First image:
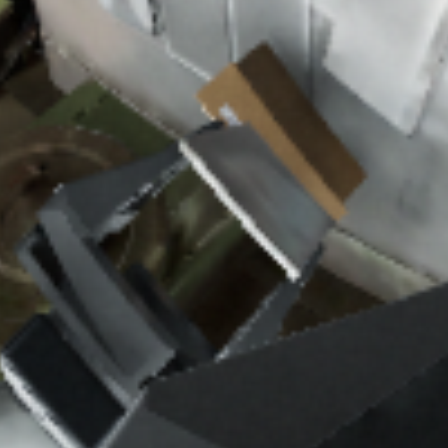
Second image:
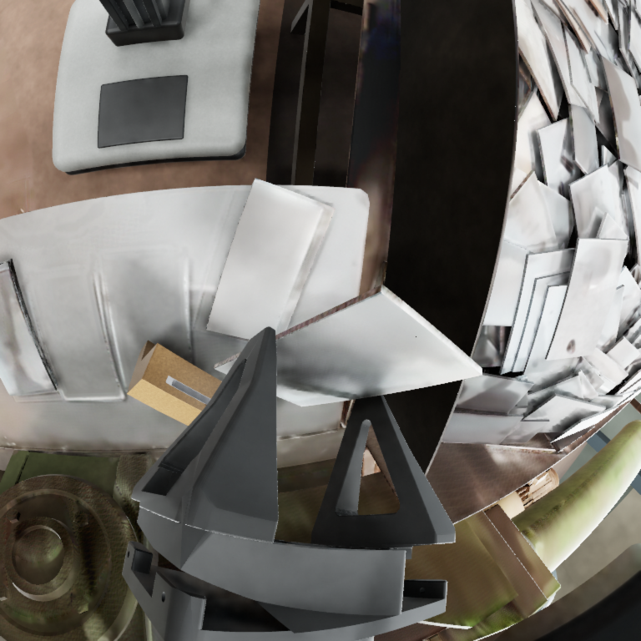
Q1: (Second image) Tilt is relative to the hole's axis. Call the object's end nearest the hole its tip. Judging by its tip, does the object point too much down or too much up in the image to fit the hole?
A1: up

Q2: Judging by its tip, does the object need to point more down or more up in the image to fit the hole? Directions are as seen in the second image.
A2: down

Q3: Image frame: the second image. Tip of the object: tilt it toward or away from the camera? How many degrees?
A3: Toward, 15°

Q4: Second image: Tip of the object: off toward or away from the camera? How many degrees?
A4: Away, 15°

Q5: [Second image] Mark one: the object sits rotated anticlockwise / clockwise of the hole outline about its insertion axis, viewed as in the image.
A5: anticlockwise

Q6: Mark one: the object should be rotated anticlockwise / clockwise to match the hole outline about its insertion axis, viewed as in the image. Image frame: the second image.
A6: clockwise

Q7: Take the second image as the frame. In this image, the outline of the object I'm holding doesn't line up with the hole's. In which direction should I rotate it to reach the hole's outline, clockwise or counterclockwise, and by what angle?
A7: Clockwise, 3°.

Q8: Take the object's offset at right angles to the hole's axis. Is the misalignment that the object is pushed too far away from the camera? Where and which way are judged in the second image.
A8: Yes

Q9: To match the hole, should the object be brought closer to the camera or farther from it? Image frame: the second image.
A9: Closer
